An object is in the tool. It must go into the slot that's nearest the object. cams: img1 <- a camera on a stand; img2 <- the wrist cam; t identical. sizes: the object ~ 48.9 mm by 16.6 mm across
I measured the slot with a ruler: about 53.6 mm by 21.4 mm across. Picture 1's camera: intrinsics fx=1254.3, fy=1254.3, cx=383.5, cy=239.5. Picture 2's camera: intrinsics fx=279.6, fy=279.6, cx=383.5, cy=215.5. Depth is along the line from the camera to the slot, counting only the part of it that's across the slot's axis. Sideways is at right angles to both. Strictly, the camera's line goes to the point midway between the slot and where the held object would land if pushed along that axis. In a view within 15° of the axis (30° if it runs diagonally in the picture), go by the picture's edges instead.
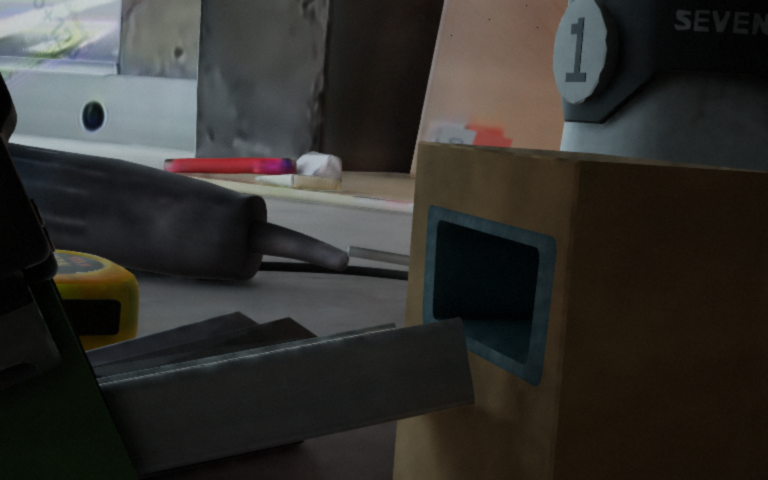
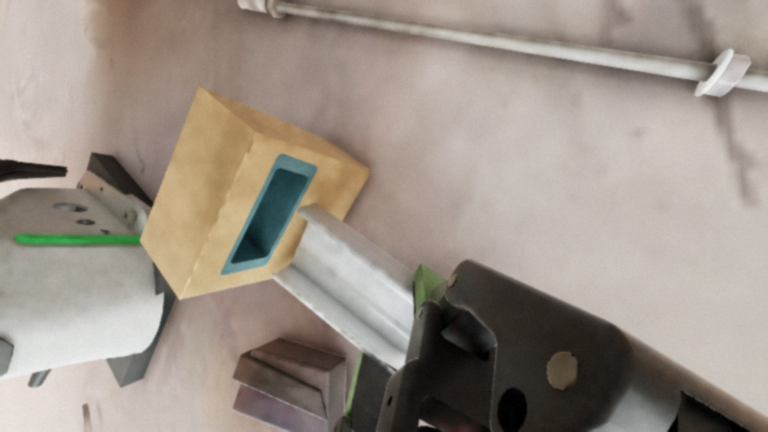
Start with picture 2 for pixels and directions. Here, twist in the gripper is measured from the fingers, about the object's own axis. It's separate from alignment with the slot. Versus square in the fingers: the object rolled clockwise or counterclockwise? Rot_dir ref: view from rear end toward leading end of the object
Counterclockwise
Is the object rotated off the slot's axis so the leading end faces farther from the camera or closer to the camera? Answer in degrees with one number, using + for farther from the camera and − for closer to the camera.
-10
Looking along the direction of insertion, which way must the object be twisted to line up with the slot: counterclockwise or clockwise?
clockwise
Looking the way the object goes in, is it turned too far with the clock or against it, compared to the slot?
Against it
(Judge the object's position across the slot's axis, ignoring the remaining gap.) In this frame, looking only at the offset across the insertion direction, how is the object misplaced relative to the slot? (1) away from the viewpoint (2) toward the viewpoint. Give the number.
1
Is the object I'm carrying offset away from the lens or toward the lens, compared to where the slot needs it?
It's offset away from the lens.
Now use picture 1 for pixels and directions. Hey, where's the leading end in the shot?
x=430, y=360
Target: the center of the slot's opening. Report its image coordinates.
x=479, y=286
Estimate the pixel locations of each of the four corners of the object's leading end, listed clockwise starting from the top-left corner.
x=390, y=322, x=462, y=317, x=478, y=405, x=404, y=396
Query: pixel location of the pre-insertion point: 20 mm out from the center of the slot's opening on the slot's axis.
x=382, y=283
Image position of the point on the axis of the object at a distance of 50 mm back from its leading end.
x=187, y=408
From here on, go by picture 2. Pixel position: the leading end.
x=293, y=239
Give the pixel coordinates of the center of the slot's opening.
x=271, y=218
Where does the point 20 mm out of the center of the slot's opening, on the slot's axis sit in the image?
x=296, y=243
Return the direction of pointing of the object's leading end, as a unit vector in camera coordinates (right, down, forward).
[-0.81, -0.56, 0.18]
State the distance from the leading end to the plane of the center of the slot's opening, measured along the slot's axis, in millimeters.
5.2 mm
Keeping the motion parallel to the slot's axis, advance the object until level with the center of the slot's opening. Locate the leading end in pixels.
x=288, y=234
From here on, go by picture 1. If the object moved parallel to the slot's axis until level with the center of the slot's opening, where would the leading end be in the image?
x=454, y=360
